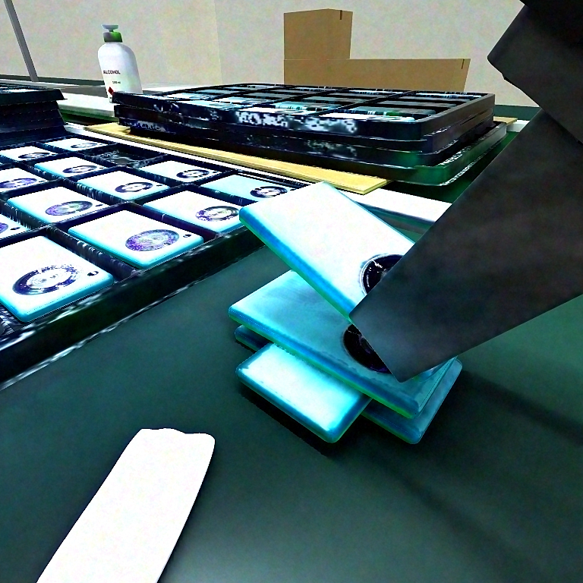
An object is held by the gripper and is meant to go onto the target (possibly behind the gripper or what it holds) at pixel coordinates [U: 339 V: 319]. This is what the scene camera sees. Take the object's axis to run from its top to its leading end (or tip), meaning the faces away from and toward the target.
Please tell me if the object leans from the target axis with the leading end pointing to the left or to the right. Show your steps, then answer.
Leading end at (358, 263)
10 mm back along its center line: (364, 245)
If it were straight, that would be at (360, 242)
The difference has a component of 4.2 px to the right
At about 2.47 px/mm, that's 4.2 / 2.47 = 1.7 mm
Its top leans asin(1.7 / 10) = 10° that way, so its leading end points to the left
Answer: Left
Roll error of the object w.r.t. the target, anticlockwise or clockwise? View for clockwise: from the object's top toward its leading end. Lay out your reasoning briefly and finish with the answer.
Across its leading end, its midline runs from (282, 203) to (464, 347)
Matched to the target, that would run from (268, 208) to (475, 334)
So it's rolled about 10° clockwise
Answer: Clockwise
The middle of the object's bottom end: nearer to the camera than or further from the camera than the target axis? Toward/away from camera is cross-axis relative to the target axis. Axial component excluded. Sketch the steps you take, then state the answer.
Leading end at (358, 263), target at (339, 319)
Gap along the axis ≈ 34.5 mm
Pushed straight on, it lands at (351, 326)
Its miss has a component of 5.2 px nearer to the camera
Scale that way ≈ 1.26 px/mm
Offset = 5.2 / 1.26 = 4.1 mm
Answer: Nearer
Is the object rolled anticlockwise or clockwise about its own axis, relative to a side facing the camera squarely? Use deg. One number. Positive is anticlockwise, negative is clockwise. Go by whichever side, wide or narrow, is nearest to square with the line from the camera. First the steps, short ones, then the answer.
Across its leading end, its midline runs from (282, 203) to (464, 347)
Square to the camera, that would run from (245, 226) to (483, 303)
So it's rolled about 31° clockwise
Answer: -31
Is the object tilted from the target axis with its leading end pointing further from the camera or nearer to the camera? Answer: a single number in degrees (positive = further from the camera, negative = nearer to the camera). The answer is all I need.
11
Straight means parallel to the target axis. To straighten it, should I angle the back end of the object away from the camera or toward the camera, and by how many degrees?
Away from the camera, 11 degrees
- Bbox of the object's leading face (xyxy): [235, 189, 500, 387]
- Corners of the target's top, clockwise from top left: (227, 305), (292, 266), (464, 335), (417, 408)
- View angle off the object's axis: 52°
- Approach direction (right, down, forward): [0.01, 0.84, 0.55]
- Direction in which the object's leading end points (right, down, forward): [-0.13, 0.69, 0.71]
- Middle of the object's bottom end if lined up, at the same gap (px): (344, 257)
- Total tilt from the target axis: 15°
